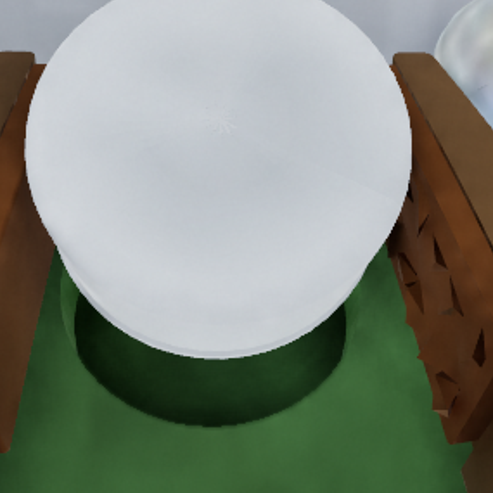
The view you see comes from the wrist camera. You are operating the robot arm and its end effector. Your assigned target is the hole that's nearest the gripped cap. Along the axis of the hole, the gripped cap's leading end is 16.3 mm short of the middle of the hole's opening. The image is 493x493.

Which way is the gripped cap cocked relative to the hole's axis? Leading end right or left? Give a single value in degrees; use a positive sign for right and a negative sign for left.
-1

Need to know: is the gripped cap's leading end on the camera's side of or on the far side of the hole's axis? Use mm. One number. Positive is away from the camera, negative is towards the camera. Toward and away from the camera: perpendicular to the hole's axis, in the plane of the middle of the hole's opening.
0.6

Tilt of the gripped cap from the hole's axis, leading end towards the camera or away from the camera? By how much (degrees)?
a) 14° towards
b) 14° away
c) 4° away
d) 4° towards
b

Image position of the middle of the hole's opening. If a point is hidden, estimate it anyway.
(210, 282)

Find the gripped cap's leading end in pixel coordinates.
(215, 197)

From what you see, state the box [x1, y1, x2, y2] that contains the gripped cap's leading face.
[54, 61, 376, 359]

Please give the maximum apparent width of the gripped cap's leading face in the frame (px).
321 px

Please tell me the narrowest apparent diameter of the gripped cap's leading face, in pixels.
297 px

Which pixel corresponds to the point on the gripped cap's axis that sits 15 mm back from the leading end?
(219, 125)

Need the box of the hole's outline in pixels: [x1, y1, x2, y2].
[60, 164, 360, 426]

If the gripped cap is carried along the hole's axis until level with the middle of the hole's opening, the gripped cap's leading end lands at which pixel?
(214, 277)
